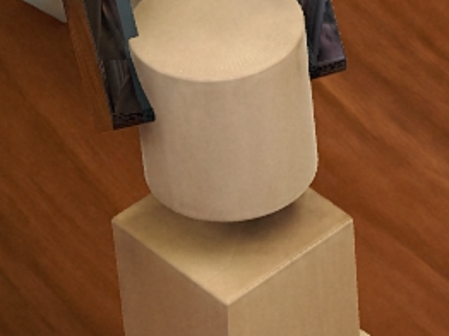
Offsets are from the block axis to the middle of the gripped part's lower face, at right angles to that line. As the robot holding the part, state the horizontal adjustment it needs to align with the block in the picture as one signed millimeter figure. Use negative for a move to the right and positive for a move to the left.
+1 mm
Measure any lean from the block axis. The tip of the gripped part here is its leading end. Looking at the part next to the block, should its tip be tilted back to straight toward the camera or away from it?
Its tip should be tilted back away from the camera.
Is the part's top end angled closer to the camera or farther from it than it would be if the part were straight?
It's angled farther from the camera.
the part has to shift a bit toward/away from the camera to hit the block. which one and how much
toward, 3 mm
